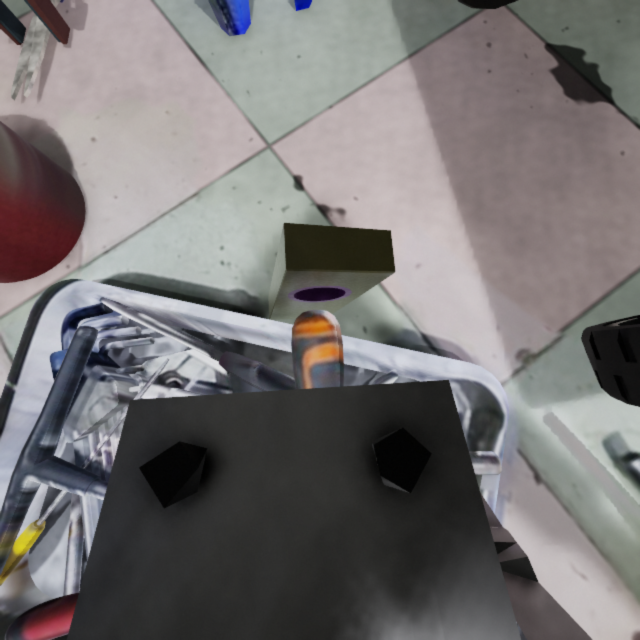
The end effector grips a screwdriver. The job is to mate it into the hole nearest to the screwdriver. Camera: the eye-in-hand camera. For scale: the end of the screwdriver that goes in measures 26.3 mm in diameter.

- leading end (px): [314, 310]
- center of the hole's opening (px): [319, 295]
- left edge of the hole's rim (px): [293, 296]
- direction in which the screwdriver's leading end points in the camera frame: [-0.06, -1.00, 0.04]
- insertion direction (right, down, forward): [-0.06, -0.99, 0.16]
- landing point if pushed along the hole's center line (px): [314, 295]
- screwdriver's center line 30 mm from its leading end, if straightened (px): [318, 365]
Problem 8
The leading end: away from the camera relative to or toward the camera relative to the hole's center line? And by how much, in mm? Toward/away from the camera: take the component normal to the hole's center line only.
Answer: 0.0 mm
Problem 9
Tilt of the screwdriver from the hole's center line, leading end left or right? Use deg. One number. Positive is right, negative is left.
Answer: 0
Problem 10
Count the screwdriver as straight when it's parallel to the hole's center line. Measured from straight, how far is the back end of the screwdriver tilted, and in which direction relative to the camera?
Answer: 7°, away from the camera
